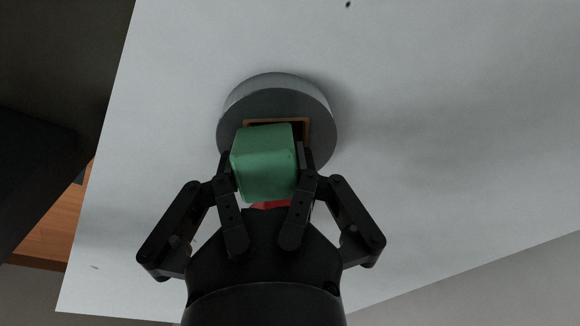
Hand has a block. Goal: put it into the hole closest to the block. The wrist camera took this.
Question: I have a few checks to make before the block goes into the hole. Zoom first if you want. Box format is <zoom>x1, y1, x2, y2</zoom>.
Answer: <zoom>200, 100, 330, 230</zoom>
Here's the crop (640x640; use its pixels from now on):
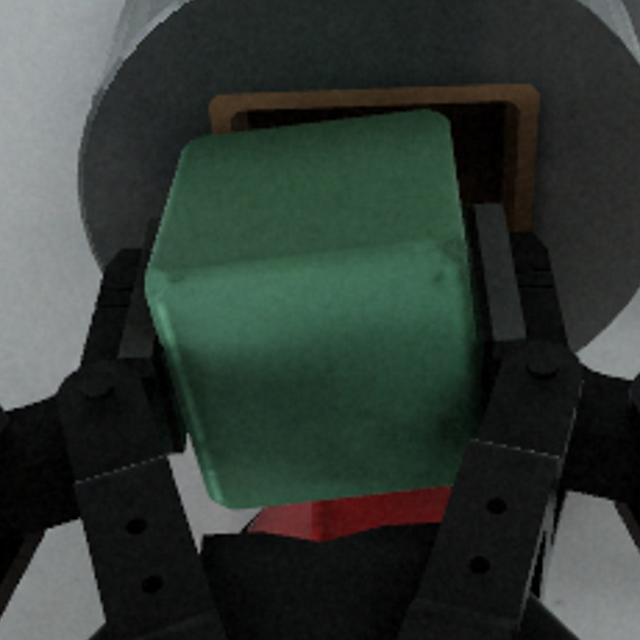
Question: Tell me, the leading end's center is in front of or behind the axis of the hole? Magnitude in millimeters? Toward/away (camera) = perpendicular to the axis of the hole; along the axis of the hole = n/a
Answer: in front, 0.1 mm
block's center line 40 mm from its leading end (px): (329, 360)
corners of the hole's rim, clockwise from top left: (228, 111), (520, 100), (509, 314), (262, 324)
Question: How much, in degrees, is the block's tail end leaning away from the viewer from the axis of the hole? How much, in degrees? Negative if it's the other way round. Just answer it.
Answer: -8
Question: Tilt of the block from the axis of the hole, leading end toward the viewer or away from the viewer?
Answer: away
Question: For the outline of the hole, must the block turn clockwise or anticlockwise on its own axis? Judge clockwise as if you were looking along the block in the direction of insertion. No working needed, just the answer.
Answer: clockwise
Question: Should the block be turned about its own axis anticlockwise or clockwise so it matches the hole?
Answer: clockwise
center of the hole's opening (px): (381, 221)
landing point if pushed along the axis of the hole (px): (335, 221)
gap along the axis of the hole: 3.7 mm
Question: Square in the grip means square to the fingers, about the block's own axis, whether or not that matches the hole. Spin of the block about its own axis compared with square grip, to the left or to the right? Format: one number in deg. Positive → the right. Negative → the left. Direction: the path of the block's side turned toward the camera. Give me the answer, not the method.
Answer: -6
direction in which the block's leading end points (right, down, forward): [-0.05, -0.57, 0.82]
